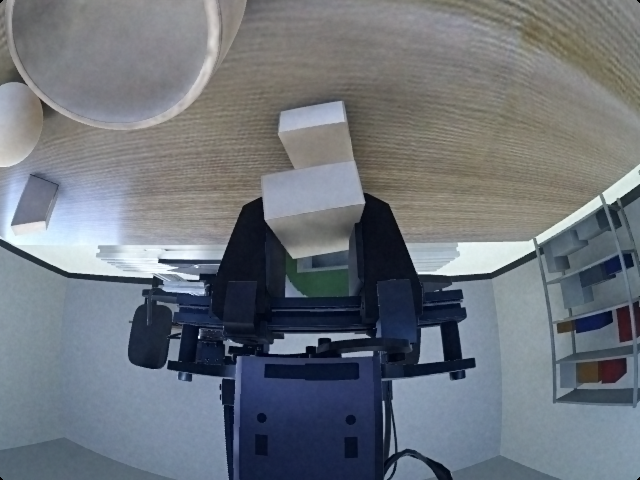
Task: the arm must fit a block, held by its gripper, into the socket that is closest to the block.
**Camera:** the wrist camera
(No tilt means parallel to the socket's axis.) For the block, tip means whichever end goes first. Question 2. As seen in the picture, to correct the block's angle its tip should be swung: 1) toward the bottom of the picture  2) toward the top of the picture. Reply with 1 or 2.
1

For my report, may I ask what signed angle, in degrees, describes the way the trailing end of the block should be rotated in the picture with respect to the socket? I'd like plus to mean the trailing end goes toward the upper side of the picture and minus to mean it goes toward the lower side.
+7°

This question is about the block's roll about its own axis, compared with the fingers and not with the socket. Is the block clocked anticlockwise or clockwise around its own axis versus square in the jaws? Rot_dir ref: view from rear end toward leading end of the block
Anticlockwise

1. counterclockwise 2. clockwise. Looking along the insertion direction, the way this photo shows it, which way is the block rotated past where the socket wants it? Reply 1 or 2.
1

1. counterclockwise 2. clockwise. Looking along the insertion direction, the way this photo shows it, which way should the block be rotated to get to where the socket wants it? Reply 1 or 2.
2

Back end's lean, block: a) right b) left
a

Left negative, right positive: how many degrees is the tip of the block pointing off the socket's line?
-11°
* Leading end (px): (319,239)
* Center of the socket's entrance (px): (329,252)
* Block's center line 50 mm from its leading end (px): (312,201)
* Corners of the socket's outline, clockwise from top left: (303,242), (355,236), (357,264), (303,268)
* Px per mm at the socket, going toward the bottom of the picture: 1.7
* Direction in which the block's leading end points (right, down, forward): [0.05, 0.25, 0.97]
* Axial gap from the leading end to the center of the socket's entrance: 0.021 m
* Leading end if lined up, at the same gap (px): (320,239)
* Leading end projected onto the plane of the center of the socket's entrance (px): (328,252)
